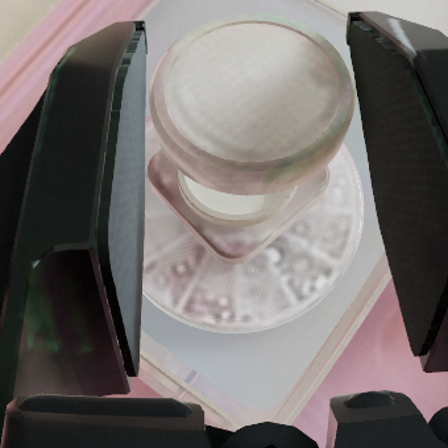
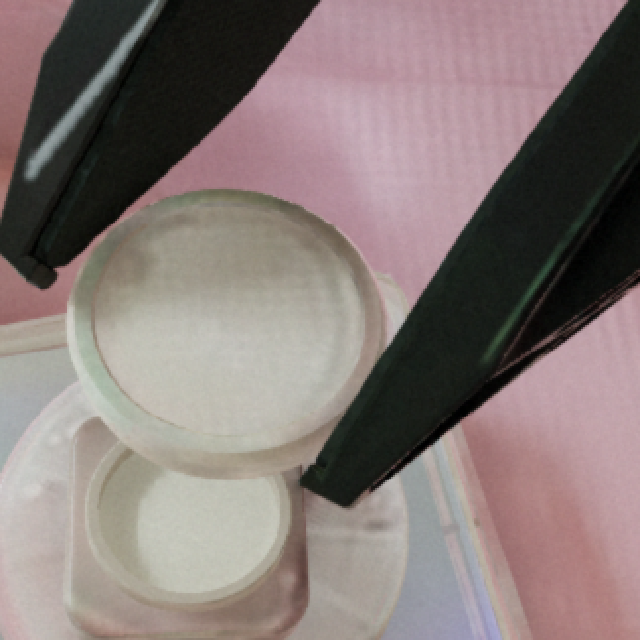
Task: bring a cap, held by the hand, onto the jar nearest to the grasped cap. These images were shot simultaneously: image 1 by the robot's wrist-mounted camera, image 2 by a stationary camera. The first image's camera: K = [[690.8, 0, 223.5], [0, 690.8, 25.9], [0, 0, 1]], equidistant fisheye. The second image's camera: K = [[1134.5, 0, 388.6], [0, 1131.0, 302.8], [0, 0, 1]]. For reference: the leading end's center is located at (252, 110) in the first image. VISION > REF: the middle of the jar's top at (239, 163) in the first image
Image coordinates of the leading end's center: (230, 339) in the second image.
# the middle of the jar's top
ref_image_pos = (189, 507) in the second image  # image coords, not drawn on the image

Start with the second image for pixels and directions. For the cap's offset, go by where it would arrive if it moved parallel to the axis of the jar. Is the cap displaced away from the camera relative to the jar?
Yes
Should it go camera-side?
Yes.
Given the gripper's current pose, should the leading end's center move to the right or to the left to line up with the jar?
Left
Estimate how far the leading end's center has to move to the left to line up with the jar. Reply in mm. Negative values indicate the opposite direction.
+2.9
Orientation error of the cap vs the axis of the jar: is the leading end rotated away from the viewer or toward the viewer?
Away
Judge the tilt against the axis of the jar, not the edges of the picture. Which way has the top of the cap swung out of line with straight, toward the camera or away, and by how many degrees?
Toward the camera, 4°
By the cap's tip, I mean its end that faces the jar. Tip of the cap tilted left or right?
Right
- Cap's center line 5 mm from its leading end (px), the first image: (253, 92)
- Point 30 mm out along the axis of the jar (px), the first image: (244, 94)
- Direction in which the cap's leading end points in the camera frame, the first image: [-0.01, 0.63, 0.77]
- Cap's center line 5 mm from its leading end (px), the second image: (229, 319)
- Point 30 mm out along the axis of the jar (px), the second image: (195, 410)
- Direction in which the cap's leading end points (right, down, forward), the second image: [-0.11, 0.43, 0.89]
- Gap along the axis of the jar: 36.2 mm
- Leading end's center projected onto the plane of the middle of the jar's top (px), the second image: (215, 469)
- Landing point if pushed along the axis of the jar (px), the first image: (243, 190)
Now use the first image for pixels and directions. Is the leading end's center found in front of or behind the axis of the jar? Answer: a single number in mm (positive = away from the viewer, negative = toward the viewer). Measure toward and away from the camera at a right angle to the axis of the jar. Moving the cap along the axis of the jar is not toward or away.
-5.9
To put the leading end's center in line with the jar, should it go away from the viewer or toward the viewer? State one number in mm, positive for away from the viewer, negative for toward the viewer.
+5.9
